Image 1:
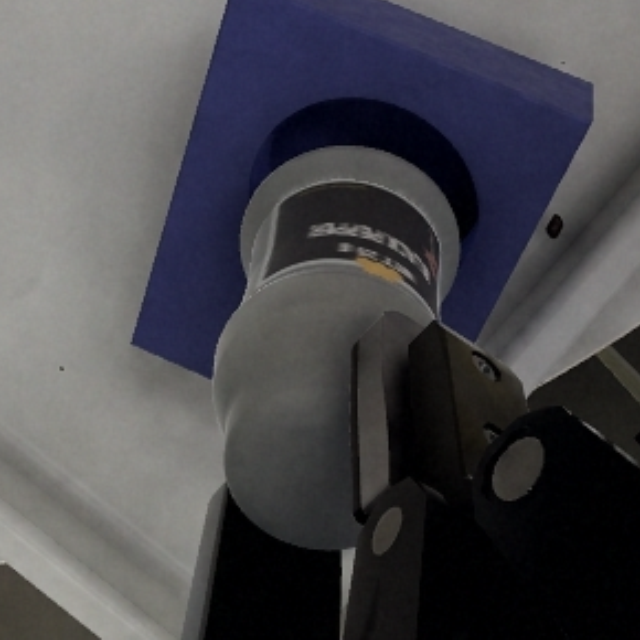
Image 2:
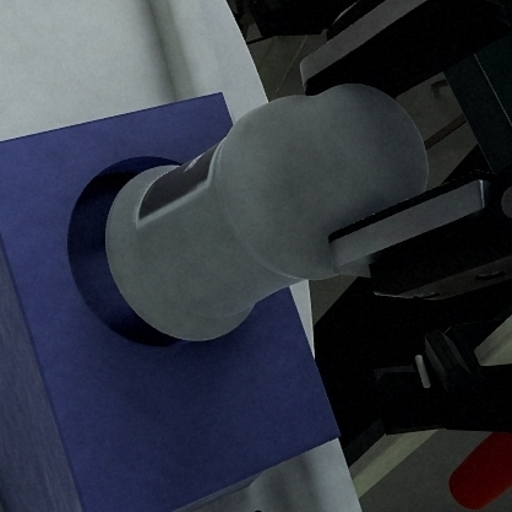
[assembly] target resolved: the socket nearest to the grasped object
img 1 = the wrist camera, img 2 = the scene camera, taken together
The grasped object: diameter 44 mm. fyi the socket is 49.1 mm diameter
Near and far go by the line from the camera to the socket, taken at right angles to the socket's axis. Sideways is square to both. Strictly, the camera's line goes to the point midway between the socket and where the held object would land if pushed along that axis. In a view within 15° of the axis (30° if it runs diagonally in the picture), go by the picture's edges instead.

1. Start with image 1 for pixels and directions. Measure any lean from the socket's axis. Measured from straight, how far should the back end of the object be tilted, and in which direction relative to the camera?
4.5°, away from the camera

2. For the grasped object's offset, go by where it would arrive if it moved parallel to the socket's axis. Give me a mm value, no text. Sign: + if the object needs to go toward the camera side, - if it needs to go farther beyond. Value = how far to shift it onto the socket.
3.2

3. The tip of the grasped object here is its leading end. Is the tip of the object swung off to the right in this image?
No.

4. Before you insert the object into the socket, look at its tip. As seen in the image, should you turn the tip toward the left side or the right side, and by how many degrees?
The right side, 8.3 degrees
